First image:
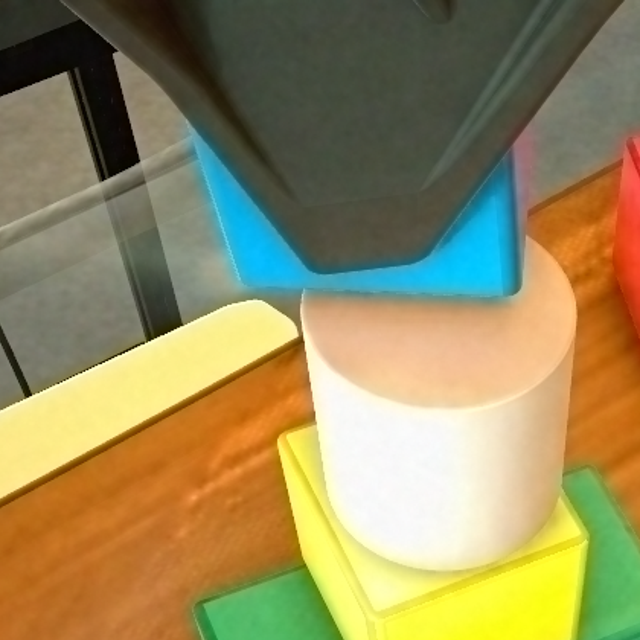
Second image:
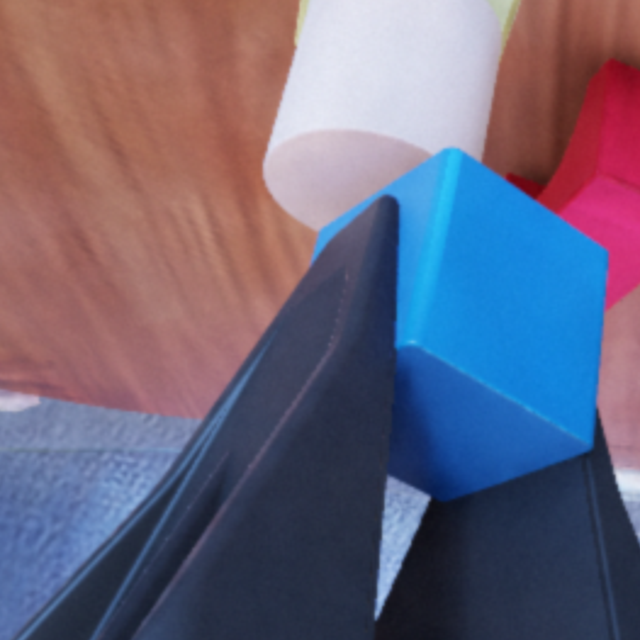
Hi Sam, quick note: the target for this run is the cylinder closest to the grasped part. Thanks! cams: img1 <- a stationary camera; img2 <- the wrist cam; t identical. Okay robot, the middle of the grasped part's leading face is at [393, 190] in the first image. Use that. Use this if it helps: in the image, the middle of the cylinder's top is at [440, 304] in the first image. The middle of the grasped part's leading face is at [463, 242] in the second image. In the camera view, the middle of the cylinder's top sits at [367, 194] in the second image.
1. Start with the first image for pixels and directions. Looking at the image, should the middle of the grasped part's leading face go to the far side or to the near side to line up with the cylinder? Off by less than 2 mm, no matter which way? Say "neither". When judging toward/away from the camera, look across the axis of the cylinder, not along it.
Near side

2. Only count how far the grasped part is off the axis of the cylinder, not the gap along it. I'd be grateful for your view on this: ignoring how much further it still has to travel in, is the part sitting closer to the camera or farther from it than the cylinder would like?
farther

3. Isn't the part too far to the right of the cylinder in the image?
No

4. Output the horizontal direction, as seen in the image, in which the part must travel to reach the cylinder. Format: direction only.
right

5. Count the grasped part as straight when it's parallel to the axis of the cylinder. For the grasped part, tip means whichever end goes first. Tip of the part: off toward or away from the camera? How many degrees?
Away, 2.1°

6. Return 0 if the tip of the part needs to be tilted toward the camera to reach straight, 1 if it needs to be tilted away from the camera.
0
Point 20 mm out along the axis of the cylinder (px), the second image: [337, 323]
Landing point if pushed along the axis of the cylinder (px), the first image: [394, 214]

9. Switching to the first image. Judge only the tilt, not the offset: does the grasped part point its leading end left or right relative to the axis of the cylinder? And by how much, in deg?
Right, 4.3 degrees
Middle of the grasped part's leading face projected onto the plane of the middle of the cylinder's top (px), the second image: [466, 221]
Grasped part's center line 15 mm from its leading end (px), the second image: [446, 335]
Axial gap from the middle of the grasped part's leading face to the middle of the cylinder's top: 3.4 mm
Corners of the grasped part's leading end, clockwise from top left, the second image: [314, 231], [451, 140], [615, 253], [472, 325]
